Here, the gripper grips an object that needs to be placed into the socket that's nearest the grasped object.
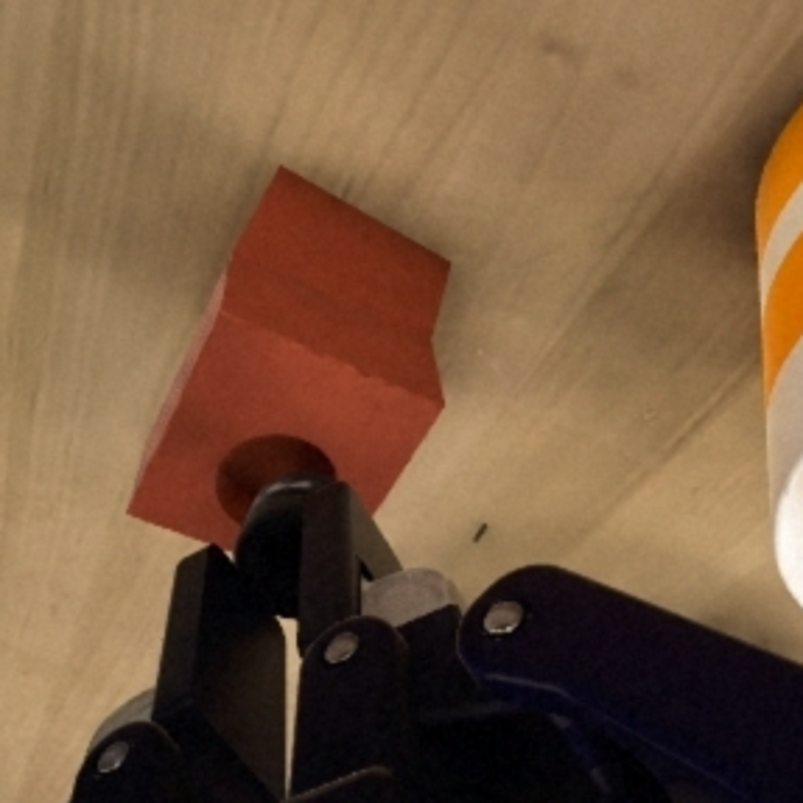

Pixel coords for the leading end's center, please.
(306, 524)
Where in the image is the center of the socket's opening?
(276, 486)
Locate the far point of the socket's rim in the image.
(275, 535)
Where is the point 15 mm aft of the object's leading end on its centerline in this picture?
(295, 563)
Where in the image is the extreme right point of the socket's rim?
(339, 489)
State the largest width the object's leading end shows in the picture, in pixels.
114 px
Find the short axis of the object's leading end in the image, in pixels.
105 px
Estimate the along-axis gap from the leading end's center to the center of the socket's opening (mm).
14 mm
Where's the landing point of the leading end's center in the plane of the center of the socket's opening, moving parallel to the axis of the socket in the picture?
(307, 478)
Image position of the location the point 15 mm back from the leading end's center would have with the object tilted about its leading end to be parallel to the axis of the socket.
(304, 583)
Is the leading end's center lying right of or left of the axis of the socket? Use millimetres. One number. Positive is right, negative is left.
6
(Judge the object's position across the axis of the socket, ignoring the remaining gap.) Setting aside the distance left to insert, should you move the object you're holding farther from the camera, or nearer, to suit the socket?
Farther
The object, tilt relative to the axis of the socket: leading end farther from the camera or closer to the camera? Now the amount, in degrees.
farther, 14.2°
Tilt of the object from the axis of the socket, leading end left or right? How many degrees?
right, 6.4°
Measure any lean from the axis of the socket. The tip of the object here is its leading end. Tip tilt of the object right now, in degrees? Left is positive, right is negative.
-6.4°
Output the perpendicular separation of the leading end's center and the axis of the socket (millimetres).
6 mm
